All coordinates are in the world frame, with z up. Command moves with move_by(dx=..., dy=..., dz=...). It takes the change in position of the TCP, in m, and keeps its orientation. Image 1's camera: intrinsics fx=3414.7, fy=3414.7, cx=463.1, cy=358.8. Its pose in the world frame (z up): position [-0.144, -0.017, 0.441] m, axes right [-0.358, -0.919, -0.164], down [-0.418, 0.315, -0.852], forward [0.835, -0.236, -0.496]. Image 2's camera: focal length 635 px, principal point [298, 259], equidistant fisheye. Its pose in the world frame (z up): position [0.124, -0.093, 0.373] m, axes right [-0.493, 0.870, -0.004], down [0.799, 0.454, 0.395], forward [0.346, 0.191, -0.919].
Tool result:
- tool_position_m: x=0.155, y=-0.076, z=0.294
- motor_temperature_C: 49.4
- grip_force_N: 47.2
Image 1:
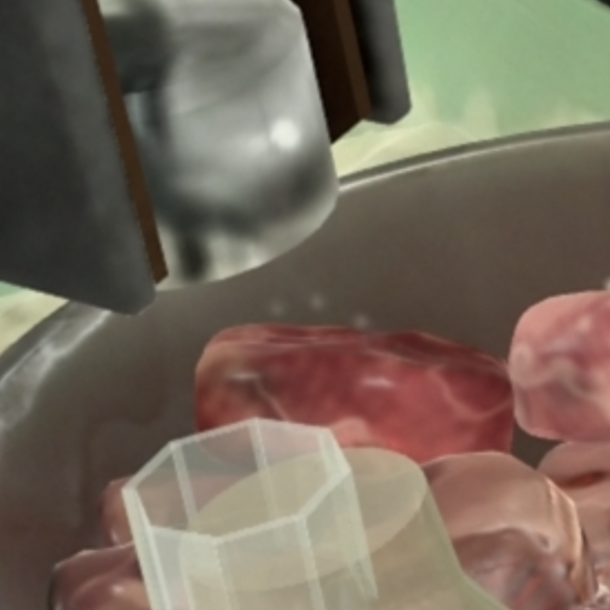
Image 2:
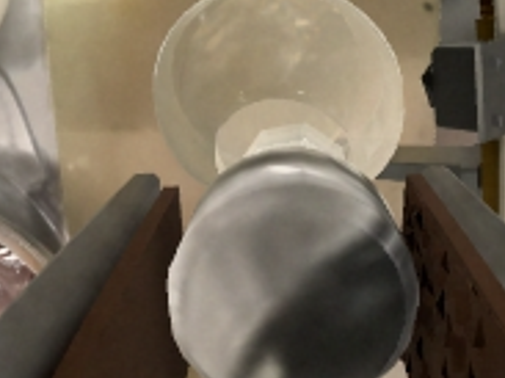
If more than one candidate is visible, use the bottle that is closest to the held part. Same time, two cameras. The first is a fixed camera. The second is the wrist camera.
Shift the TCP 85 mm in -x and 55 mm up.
move_by(dx=-0.085, dy=0.000, dz=0.055)
